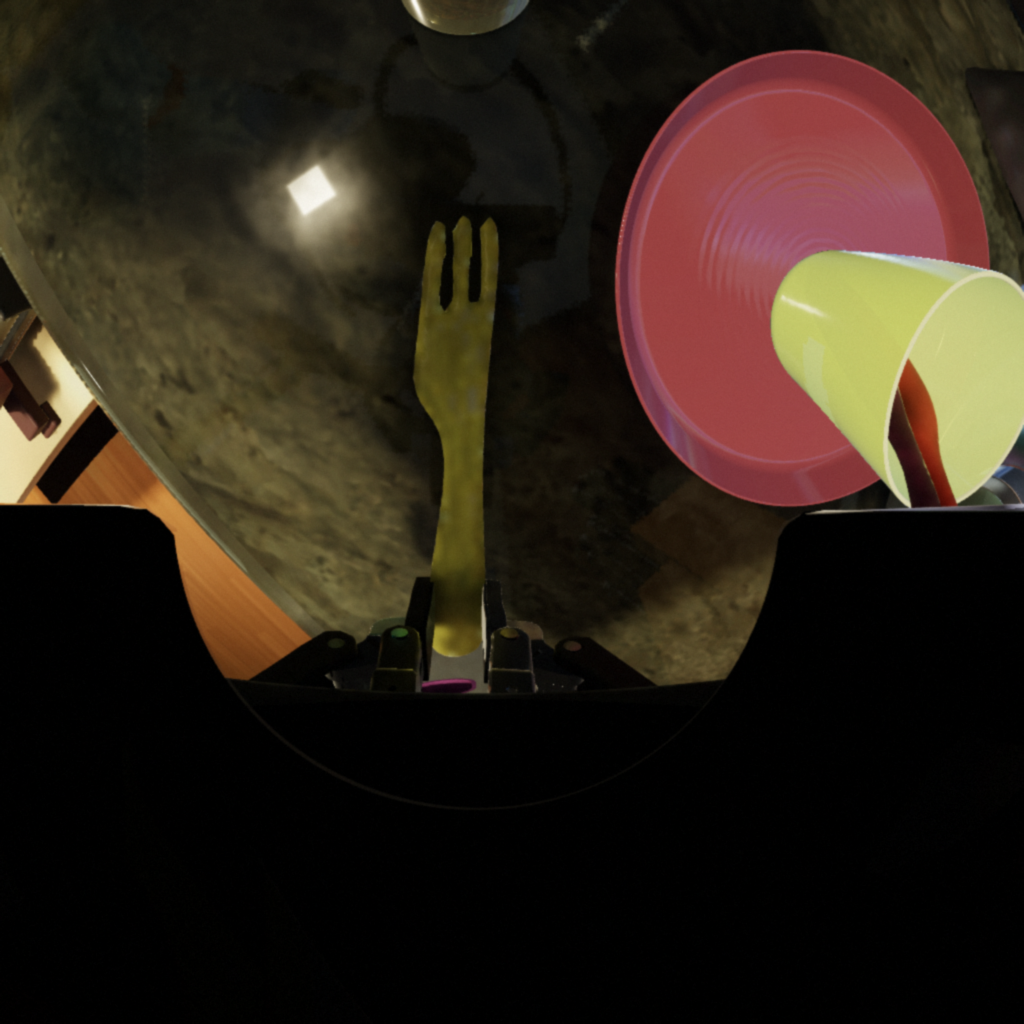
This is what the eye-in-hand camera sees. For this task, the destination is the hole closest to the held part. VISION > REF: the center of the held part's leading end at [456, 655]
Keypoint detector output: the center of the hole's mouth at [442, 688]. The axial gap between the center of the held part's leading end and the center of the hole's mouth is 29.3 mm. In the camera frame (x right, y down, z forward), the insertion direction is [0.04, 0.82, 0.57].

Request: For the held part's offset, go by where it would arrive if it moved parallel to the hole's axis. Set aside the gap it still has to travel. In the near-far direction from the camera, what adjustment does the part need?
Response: Move it farther from the camera.
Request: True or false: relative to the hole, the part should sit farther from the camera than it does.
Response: True
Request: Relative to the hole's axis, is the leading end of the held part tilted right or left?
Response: Left
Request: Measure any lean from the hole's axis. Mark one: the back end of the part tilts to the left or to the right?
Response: right
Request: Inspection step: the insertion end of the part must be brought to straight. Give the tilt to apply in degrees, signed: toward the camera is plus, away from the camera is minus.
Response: -4°
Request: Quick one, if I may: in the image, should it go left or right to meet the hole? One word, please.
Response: left
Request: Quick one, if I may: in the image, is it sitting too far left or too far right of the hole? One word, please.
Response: right
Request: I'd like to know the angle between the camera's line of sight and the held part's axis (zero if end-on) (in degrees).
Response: 44°
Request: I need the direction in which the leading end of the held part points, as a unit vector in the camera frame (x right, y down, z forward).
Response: [-0.05, 0.87, 0.49]
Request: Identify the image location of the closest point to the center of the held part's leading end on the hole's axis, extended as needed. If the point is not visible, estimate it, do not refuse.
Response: [432, 648]
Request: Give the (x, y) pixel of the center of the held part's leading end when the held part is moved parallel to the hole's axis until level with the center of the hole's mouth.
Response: [464, 695]
